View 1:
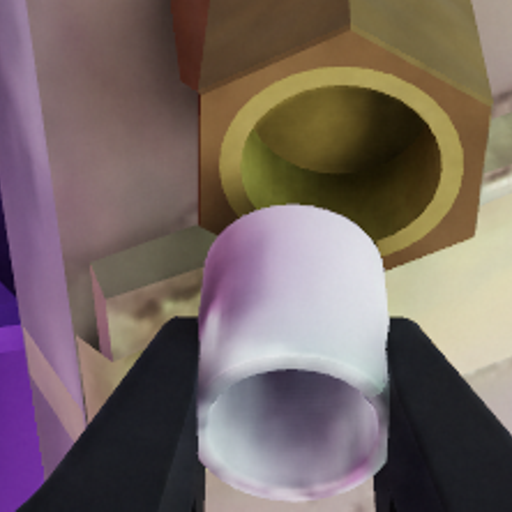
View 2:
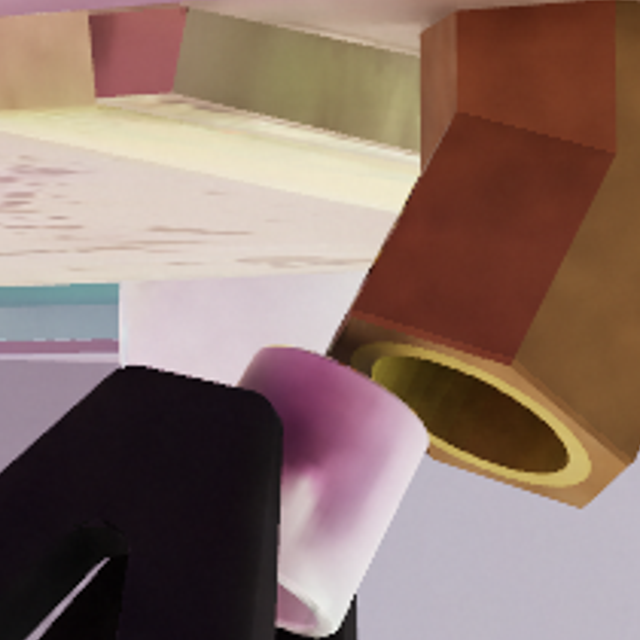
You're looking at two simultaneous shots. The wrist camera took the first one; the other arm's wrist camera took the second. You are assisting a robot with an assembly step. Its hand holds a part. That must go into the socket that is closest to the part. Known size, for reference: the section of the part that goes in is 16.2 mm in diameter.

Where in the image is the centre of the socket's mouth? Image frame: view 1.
x=340, y=168

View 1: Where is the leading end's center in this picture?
x=293, y=272

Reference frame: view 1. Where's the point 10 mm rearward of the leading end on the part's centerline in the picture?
x=293, y=357

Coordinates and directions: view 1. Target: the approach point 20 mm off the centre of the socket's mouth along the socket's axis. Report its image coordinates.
x=346, y=336

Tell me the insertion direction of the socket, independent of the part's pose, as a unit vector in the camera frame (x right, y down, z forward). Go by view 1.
[0.03, -0.48, 0.88]

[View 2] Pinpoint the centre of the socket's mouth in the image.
x=469, y=415

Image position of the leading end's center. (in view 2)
x=342, y=397

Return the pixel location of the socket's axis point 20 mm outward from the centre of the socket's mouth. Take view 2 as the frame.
x=360, y=631

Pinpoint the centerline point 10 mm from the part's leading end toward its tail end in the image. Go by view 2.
x=285, y=502

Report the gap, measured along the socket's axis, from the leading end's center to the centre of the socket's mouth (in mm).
3

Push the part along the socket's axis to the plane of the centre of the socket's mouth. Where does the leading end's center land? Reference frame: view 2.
x=360, y=362

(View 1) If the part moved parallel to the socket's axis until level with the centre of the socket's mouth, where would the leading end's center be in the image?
x=293, y=246

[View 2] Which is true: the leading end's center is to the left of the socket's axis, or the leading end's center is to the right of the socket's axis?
left

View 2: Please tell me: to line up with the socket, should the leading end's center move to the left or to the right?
right

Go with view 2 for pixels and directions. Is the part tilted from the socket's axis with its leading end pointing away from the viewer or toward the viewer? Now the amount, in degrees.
0.7 degrees toward

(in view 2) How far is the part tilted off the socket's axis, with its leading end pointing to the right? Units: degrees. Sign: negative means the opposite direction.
0.6

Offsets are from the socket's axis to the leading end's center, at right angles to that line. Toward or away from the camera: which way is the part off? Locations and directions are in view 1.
Away from the camera

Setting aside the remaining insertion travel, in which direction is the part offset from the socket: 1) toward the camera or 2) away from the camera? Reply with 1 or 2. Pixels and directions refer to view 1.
2
